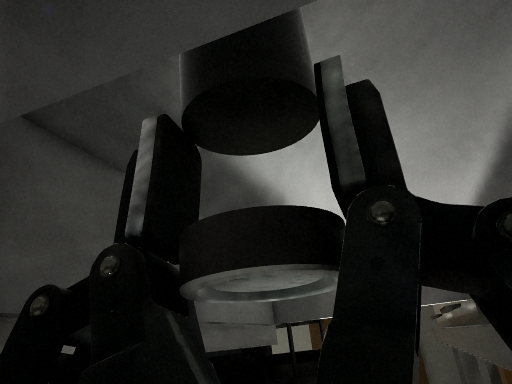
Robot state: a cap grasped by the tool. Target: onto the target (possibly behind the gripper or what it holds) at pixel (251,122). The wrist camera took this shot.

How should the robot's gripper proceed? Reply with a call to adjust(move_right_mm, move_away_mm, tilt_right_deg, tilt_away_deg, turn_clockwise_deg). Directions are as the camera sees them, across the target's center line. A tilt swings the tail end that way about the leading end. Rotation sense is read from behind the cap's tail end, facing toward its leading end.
adjust(0.6, 3.3, 1, 2, 0)
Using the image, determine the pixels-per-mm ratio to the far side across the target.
1.9
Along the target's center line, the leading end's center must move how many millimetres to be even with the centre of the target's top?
35.1 mm
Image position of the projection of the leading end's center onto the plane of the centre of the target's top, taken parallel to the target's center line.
[249, 116]
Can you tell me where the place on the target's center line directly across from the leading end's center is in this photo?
[265, 239]
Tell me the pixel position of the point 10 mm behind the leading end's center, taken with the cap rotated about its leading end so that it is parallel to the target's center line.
[267, 277]
